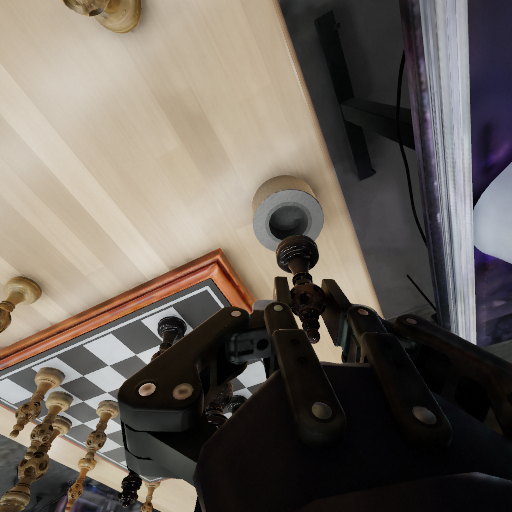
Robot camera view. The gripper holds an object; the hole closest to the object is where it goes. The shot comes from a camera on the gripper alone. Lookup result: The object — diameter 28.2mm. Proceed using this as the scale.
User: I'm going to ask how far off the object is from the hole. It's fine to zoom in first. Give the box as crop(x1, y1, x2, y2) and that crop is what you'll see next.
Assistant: crop(150, 160, 390, 400)
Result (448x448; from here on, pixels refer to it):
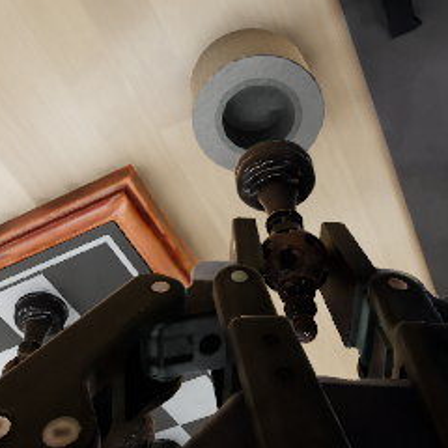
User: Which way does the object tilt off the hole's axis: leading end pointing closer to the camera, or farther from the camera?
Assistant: Closer
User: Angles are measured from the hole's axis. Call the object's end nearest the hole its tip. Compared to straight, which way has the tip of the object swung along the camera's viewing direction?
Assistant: Toward the camera
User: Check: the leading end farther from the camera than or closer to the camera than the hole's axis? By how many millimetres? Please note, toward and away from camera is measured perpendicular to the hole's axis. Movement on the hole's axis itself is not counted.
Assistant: Farther, 2.1 mm
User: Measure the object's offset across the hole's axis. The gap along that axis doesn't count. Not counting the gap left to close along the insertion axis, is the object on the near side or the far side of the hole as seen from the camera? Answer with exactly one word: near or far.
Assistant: far
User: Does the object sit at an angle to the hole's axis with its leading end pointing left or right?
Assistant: Right
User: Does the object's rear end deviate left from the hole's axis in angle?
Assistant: Yes
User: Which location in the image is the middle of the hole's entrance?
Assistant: (258, 119)
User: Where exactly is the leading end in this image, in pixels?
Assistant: (272, 168)
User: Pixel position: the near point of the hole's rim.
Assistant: (248, 86)
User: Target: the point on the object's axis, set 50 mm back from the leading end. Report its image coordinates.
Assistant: (295, 281)
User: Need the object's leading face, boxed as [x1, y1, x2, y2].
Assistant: [233, 138, 311, 196]
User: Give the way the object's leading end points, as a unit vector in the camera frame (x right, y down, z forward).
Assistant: [-0.03, -0.67, 0.74]
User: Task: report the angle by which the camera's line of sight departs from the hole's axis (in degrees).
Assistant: 27°
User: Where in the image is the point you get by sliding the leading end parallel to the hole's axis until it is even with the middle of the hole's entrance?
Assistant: (259, 123)
